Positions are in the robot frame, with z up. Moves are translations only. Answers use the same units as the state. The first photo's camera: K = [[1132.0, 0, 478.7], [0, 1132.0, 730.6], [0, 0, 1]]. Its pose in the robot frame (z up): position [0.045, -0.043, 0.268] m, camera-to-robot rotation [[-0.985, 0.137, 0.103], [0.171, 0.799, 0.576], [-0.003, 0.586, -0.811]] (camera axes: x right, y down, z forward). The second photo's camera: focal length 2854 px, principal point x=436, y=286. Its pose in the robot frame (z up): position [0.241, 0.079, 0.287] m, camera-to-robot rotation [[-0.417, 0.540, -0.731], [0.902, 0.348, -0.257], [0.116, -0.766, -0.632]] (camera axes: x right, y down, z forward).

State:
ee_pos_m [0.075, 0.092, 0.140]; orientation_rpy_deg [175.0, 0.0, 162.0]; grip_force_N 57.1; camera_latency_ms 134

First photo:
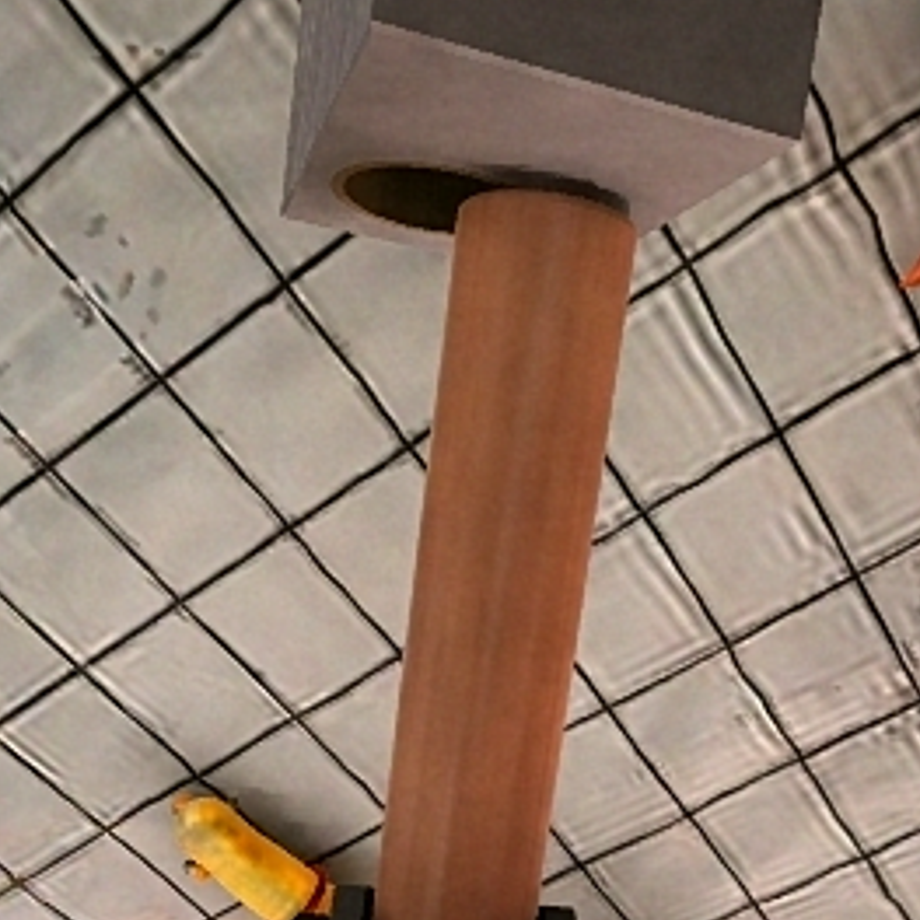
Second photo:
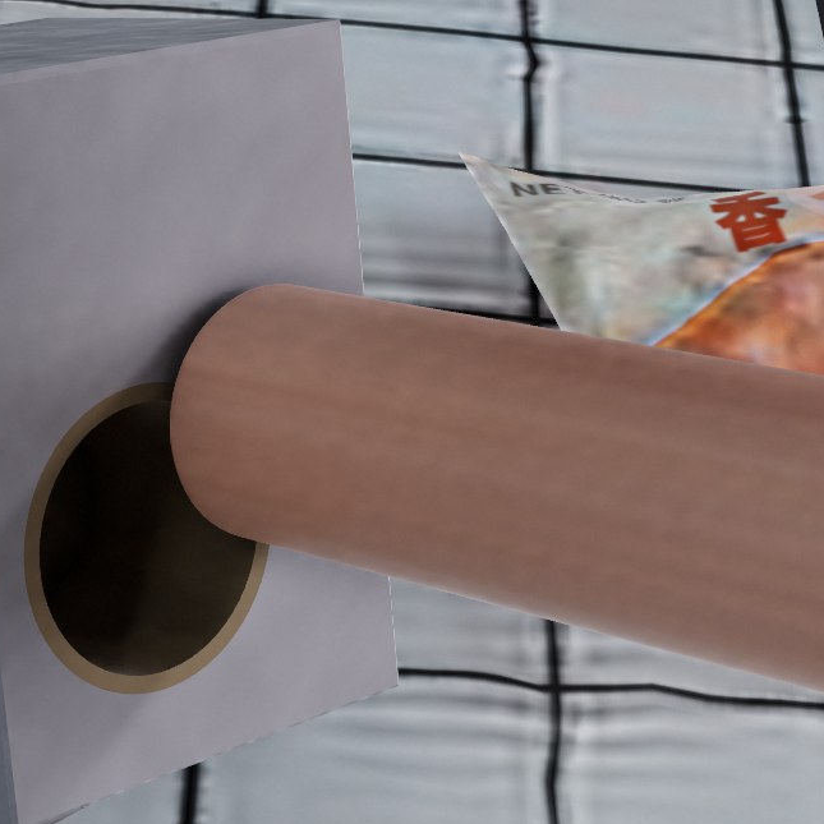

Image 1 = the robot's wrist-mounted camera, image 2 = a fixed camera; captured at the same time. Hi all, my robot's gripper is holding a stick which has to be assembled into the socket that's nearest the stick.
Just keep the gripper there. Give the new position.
[0.075, 0.092, 0.140]
